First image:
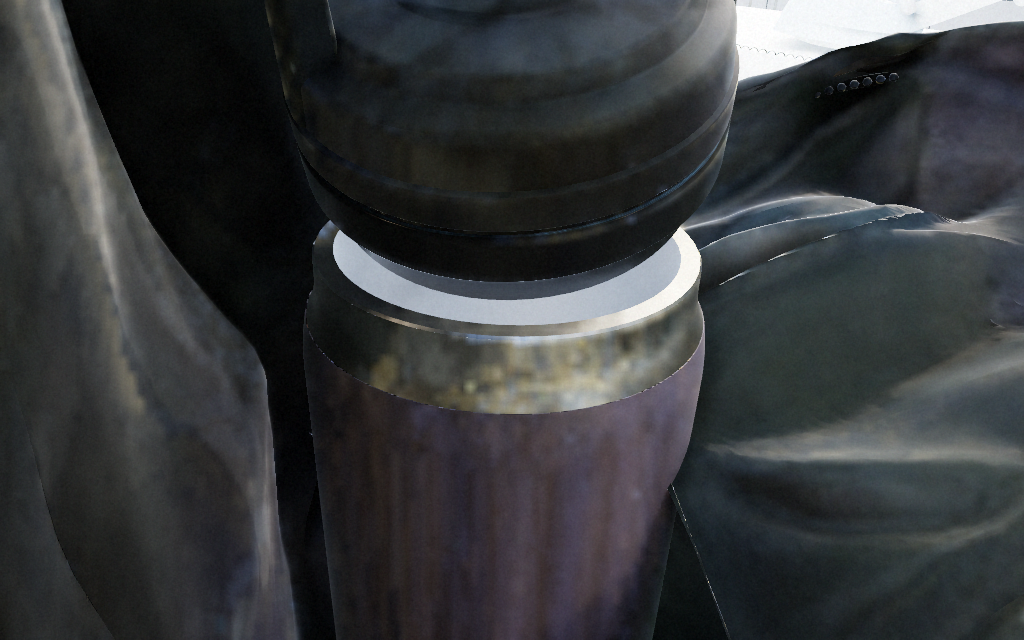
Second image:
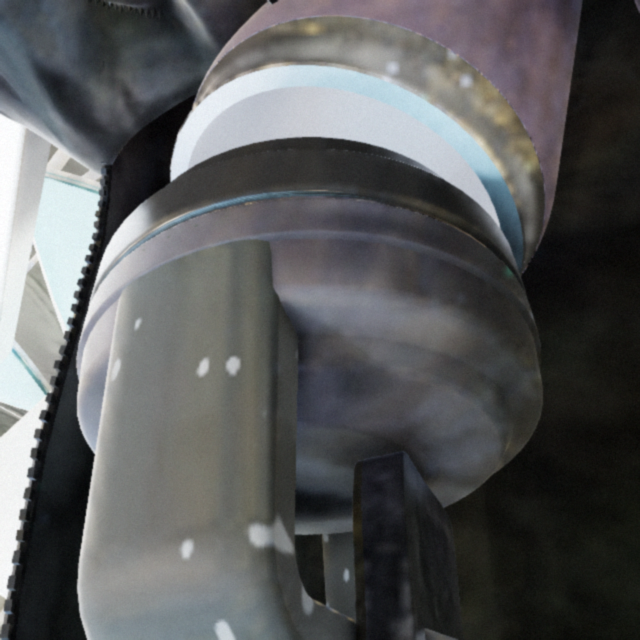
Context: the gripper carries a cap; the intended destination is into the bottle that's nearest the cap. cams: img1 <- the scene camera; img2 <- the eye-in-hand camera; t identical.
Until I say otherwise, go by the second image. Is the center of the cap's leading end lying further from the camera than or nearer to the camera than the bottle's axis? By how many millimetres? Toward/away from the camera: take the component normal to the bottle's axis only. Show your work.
The second image: leading end at [308, 288], bottle at [334, 242]
The first image: leading end at [514, 167], bottle at [508, 240]
Let g be the gap along the axis, d the offset away from the second image's camera, and s the offset to the right in the second image
s ≈ -0.5 mm
In the second image it looks 10.5 mm out along the axis: 0.71 g + 0.71 d = 10.5
In the first image it looks 0.7 mm across the axis (right is positive): -0.89 d - 0.45 s = 0.7
Solving: g = 15.3 mm, d = -0.5 mm
=> nearer, 0.5 mm

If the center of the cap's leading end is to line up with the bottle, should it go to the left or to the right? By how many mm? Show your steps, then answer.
Leading end at [308, 288], bottle at [334, 242]
Gap along the axis ≈ 15.5 mm
Pushed straight in, it lands at [333, 239]
Its miss has a component of 2.2 px to the left
Scale that way ≈ 4.65 px/mm
Offset = 2.2 / 4.65 = 0.5 mm
=> right, 0.5 mm

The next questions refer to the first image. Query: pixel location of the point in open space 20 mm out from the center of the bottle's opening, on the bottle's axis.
[511, 144]

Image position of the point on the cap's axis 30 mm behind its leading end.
[507, 22]

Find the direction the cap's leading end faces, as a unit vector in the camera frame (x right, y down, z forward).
[0.04, 0.64, 0.76]

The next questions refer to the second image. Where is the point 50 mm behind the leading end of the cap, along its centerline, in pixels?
[315, 544]

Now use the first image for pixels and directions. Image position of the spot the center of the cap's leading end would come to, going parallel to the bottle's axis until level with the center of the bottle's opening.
[511, 240]
